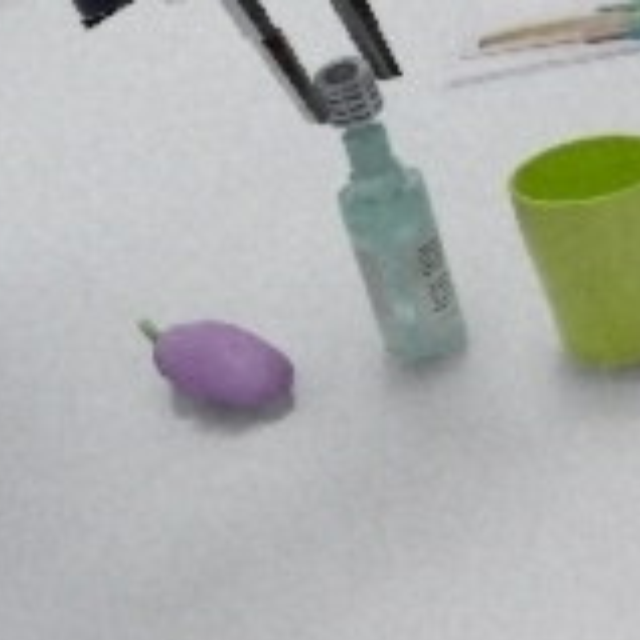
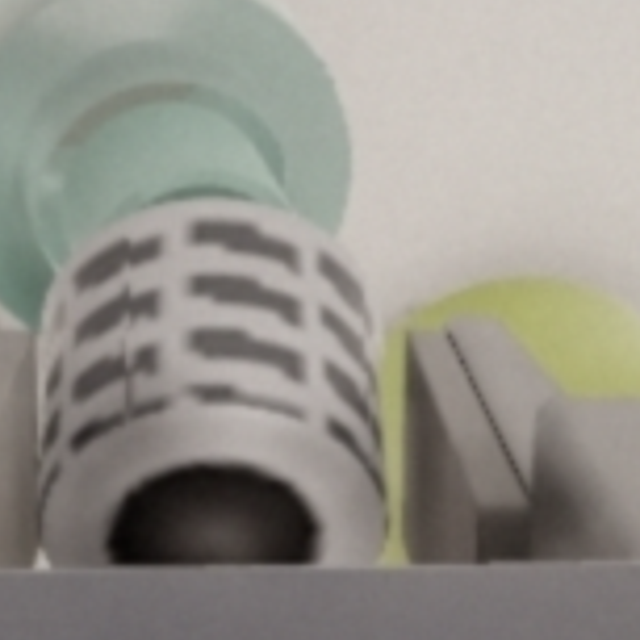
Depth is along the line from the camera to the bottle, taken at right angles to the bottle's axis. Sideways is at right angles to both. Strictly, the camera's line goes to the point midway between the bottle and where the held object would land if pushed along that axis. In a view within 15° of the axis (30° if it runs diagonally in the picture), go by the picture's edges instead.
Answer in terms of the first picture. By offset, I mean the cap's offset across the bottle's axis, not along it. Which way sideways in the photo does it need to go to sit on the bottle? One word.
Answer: right
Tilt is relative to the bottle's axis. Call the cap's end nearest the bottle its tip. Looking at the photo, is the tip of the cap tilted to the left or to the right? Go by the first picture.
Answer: To the right.
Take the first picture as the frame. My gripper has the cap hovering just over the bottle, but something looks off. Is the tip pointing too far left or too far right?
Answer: Too far right.
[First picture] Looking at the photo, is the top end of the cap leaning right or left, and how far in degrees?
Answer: Left, 3°
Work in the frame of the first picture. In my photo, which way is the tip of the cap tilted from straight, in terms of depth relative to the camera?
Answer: Away from the camera
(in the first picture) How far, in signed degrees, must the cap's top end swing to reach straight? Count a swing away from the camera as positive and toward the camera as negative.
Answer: +19°
